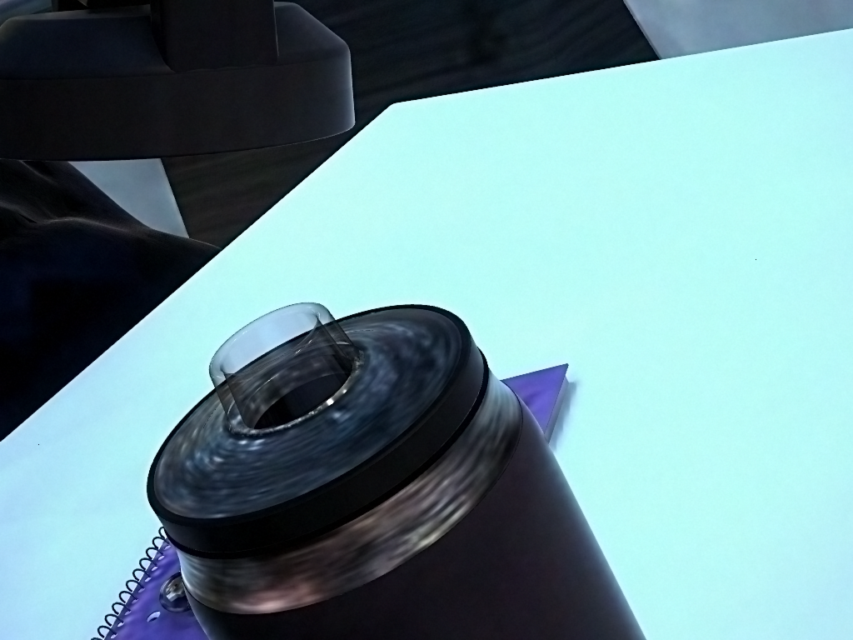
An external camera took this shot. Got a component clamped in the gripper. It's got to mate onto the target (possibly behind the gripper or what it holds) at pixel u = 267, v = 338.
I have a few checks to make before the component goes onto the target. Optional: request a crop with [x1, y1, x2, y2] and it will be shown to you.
[0, 0, 530, 530]
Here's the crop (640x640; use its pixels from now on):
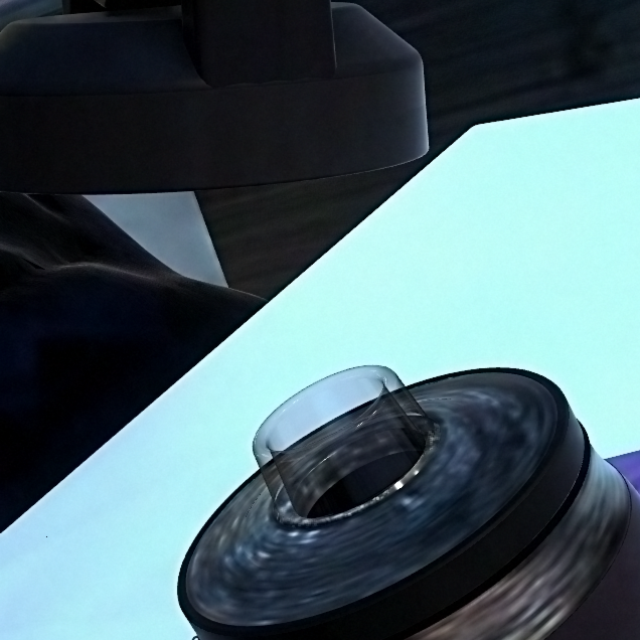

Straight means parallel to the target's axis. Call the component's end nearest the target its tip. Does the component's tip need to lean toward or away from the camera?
It needs to lean away from the camera.

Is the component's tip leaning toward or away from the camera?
It's leaning toward the camera.

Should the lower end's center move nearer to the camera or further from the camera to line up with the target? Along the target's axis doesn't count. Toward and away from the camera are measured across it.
nearer

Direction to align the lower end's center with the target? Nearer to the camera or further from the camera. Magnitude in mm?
nearer, 2.3 mm

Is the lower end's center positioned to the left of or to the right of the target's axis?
right

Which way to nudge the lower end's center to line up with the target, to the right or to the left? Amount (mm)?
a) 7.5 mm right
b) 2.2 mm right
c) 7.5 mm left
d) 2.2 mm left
d

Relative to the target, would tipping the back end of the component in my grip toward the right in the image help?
No
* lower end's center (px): (198, 162)
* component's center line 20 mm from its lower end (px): (188, 39)
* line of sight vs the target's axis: 69°
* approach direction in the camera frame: [0.42, 0.81, 0.40]
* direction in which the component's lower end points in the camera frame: [0.05, 0.97, 0.23]
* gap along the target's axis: 47.5 mm
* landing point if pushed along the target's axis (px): (331, 398)
